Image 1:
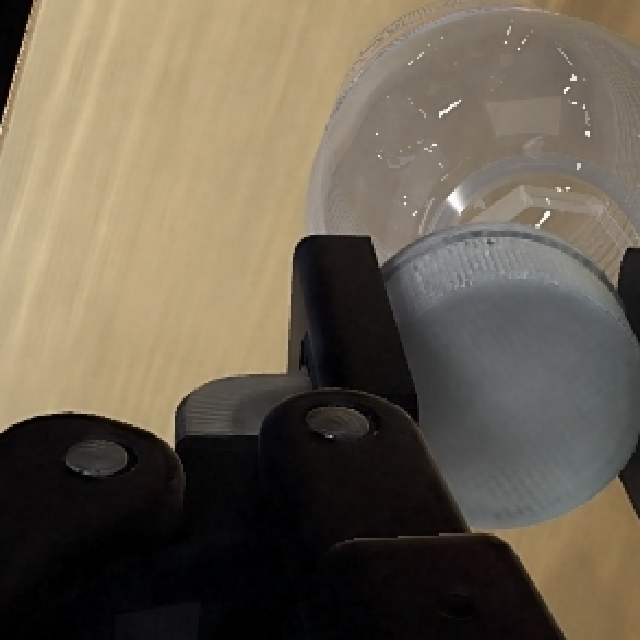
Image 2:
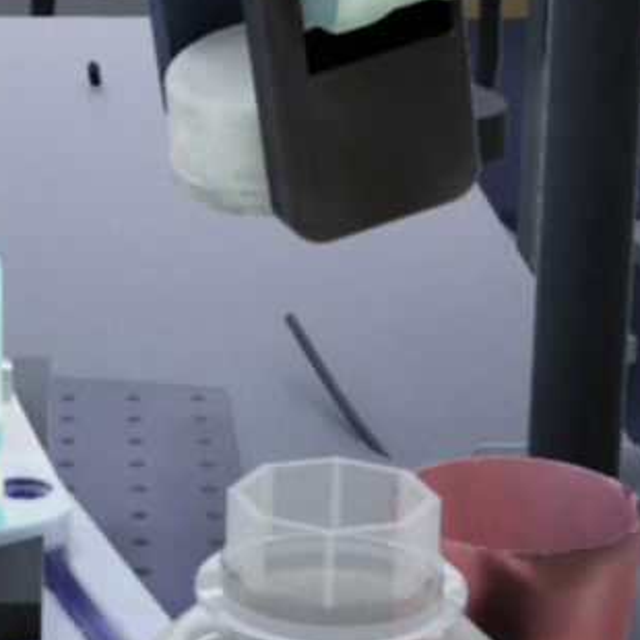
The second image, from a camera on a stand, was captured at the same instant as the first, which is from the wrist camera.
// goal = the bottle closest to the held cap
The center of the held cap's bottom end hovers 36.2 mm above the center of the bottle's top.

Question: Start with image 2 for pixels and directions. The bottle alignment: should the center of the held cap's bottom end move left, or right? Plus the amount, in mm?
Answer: Right, 5 mm
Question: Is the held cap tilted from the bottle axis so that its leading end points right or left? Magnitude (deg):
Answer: Right, 8 degrees
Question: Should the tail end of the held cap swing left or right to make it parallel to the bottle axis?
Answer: Right
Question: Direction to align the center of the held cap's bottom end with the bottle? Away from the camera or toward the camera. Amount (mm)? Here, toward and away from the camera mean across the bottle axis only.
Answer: Toward, 9 mm
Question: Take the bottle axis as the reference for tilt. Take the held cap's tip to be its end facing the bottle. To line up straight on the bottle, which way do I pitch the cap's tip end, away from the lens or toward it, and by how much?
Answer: Toward the lens, 12°
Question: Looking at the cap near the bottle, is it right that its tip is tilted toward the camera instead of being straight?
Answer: No
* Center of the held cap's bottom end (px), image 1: (483, 352)
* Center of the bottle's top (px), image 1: (549, 287)
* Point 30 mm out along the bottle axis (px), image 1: (577, 342)
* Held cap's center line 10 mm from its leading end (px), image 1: (501, 397)
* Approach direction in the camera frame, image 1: [0.13, -0.12, 0.98]
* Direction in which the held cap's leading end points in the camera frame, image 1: [0.02, -0.34, 0.94]
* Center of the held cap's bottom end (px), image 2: (301, 159)
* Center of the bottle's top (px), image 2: (333, 494)
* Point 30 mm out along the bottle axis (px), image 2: (341, 235)
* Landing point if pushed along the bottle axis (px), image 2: (293, 464)
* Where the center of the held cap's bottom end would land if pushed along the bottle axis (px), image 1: (466, 284)
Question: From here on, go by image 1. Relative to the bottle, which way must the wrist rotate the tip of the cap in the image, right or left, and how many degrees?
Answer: Right, 6 degrees
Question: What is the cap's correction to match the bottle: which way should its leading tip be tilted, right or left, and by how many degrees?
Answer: Right, 6 degrees
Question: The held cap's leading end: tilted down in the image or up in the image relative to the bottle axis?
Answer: Up
